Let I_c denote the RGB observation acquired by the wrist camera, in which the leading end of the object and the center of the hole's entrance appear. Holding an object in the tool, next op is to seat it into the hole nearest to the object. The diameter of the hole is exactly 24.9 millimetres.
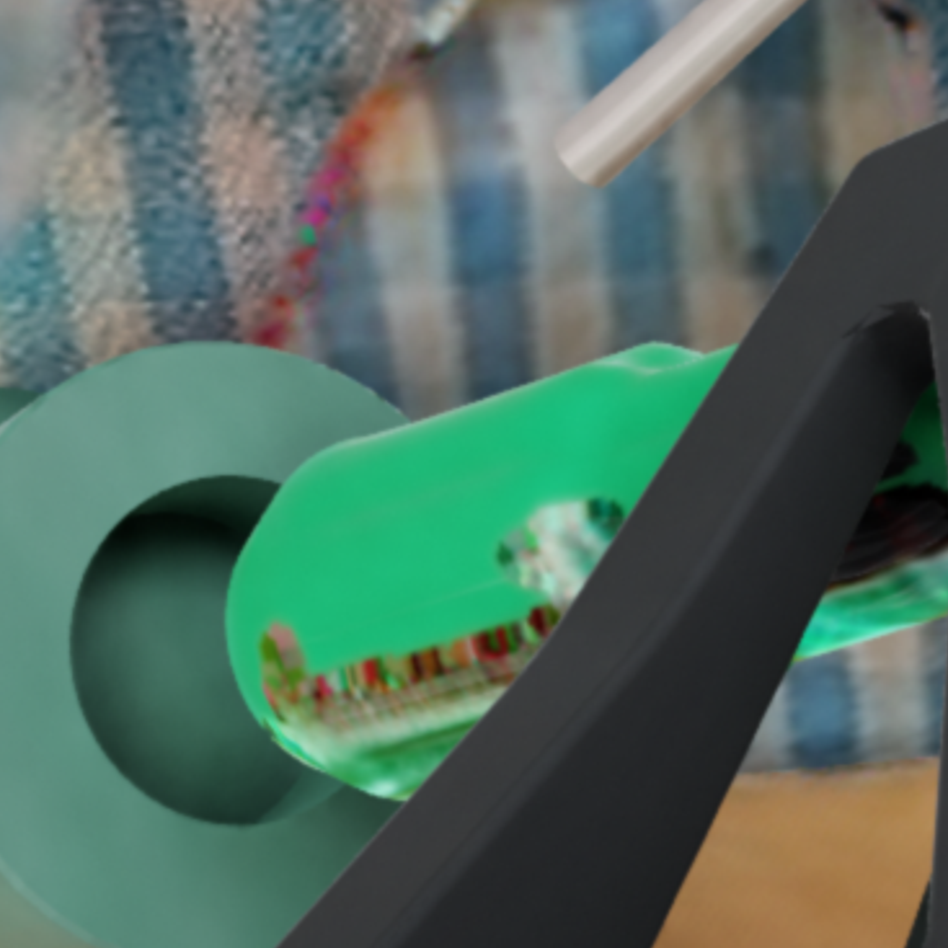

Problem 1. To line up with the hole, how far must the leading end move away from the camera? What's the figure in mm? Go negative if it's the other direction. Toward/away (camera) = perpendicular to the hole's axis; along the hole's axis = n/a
-0.5
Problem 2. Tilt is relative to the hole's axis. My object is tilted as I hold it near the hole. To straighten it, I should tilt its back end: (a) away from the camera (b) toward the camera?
b
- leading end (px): (331, 640)
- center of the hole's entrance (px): (240, 647)
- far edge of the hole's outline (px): (385, 584)
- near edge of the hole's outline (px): (82, 714)
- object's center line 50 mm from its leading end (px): (863, 460)
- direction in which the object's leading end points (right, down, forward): [-0.72, 0.31, 0.62]
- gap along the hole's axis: 12.5 mm
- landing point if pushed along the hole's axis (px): (257, 671)
